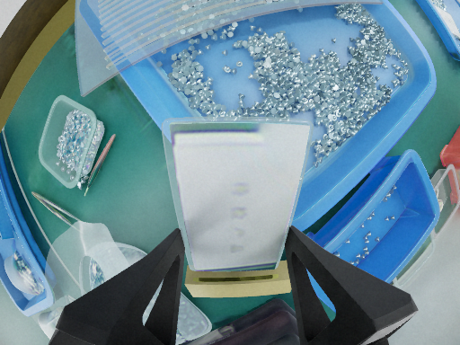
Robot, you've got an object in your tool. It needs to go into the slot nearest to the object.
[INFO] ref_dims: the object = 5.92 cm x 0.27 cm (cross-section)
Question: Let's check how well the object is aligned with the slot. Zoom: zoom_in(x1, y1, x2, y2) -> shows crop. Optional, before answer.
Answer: zoom_in(100, 85, 360, 345)
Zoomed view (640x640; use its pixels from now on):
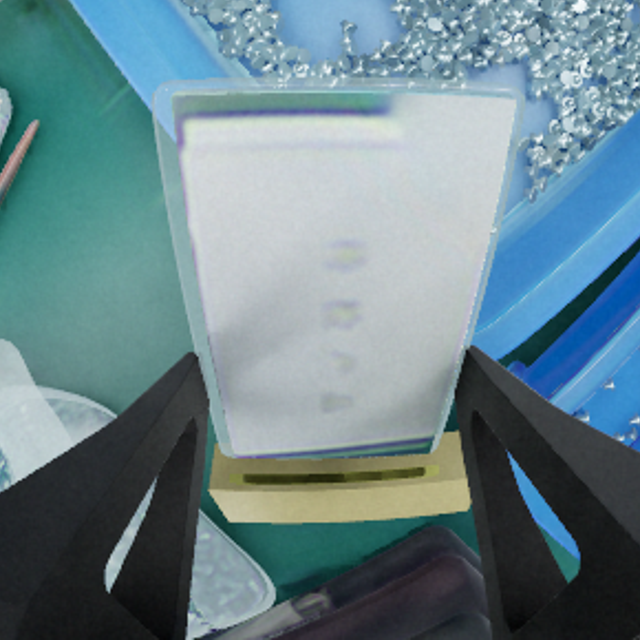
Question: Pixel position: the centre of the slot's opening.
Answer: (333, 478)
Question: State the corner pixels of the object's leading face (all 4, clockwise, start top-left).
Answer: (224, 450), (433, 447), (434, 454), (223, 458)
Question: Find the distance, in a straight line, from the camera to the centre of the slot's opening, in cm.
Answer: 17.1 cm
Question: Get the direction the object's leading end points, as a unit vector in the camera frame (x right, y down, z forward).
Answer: [-0.01, 0.85, 0.53]
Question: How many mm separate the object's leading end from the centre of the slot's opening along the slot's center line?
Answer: 29 mm
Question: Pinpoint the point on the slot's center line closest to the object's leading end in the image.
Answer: (327, 436)
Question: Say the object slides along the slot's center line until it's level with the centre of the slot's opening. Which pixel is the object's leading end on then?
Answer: (335, 496)
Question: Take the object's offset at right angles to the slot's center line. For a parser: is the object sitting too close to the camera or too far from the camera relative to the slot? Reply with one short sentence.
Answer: It is too close to the camera.
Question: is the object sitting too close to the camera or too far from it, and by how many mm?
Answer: too close to the camera, 7 mm
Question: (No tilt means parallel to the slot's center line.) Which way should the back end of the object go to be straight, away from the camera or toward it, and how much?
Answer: Toward the camera, 2 degrees.
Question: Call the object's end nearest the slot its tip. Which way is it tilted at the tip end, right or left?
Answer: left
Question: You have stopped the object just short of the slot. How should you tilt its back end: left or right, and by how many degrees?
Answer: Left, 5°
